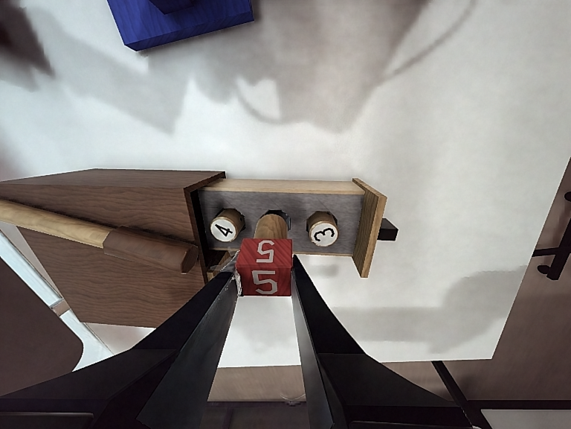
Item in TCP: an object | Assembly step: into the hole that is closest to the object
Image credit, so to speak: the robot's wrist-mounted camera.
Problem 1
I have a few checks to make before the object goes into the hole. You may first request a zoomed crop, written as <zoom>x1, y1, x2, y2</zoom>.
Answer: <zoom>180, 150, 350, 320</zoom>
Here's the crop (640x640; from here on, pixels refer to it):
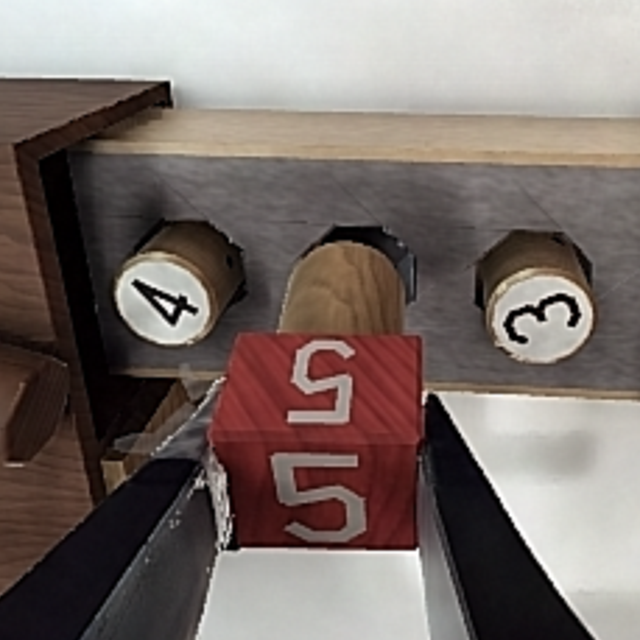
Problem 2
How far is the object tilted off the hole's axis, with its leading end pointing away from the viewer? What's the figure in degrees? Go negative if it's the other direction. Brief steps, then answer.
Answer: Leading end at [348, 280]
50 mm back along its center line: [322, 494]
If it were straight, that would be at [298, 436]
The difference has a component of 56.8 px away from the viewer
At about 5.31 px/mm, that's 56.8 / 5.31 = 10.7 mm
Its tail end leans asin(10.7 / 50) = 12° that way, so its leading end points toward the viewer
Final answer: -12
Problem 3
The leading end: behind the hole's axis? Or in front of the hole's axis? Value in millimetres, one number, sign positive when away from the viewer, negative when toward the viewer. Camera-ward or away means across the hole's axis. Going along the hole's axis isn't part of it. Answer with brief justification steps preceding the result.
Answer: Leading end at [348, 280], hole at [359, 277]
Gap along the axis ≈ 26.4 mm
Pushed straight in, it lands at [362, 233]
Its miss has a component of 42.6 px toward the viewer
Scale that way ≈ 3.59 px/mm
Offset = 42.6 / 3.59 = 11.9 mm
Final answer: -11.9
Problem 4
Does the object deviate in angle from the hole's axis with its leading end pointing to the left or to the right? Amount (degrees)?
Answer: 7 degrees left
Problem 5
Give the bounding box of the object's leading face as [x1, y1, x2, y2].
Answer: [295, 238, 400, 319]
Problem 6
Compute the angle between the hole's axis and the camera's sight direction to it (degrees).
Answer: 27
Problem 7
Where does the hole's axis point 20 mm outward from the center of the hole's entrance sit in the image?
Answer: [348, 315]
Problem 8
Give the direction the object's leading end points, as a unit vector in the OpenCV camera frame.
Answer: [0.02, -0.60, 0.80]
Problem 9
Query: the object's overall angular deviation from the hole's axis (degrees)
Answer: 14
